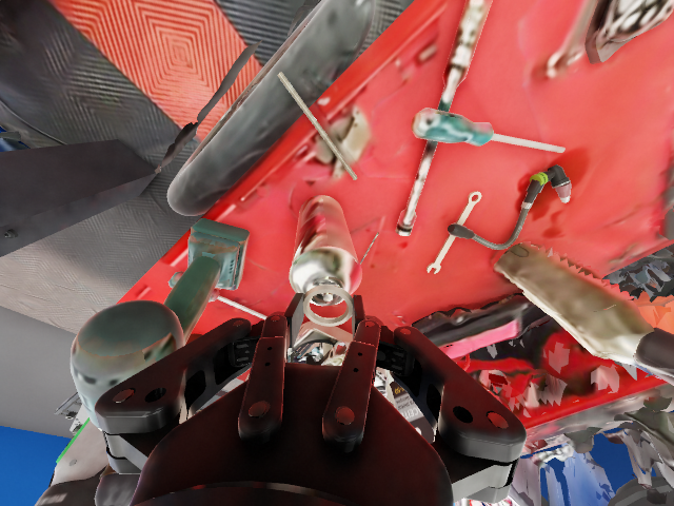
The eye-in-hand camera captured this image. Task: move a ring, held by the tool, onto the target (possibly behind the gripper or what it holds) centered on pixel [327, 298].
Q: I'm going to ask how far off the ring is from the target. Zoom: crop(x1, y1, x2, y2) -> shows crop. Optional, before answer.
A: crop(270, 250, 380, 360)
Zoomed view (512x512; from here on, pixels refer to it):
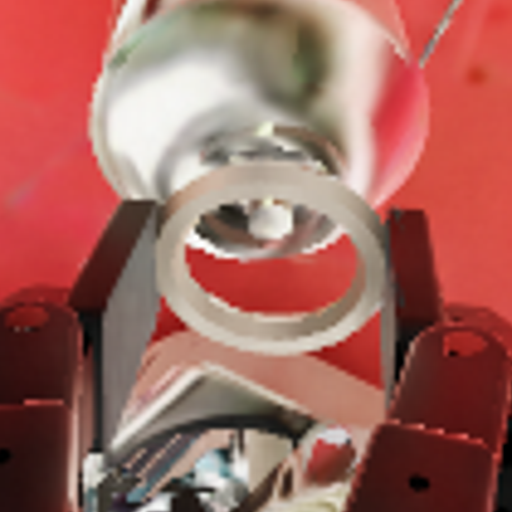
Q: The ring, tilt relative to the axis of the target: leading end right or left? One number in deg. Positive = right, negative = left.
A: 8
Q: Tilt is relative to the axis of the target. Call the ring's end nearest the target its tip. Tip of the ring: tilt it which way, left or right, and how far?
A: 8° to the left
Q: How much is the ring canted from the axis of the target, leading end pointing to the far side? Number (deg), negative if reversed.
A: 3
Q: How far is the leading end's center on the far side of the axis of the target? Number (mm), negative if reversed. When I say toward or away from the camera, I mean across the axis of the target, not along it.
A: 0.4
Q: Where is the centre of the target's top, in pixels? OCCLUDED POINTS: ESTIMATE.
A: (270, 222)
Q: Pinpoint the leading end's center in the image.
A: (272, 249)
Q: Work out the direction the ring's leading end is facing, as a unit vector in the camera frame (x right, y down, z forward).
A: [0.05, -0.50, 0.86]
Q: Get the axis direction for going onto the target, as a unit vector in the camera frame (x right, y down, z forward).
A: [-0.09, -0.53, 0.84]
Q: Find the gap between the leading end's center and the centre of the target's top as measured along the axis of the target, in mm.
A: 5.8 mm
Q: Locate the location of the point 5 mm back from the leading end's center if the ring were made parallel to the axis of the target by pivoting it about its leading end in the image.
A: (274, 271)
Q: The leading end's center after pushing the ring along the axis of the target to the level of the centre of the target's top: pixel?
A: (270, 224)
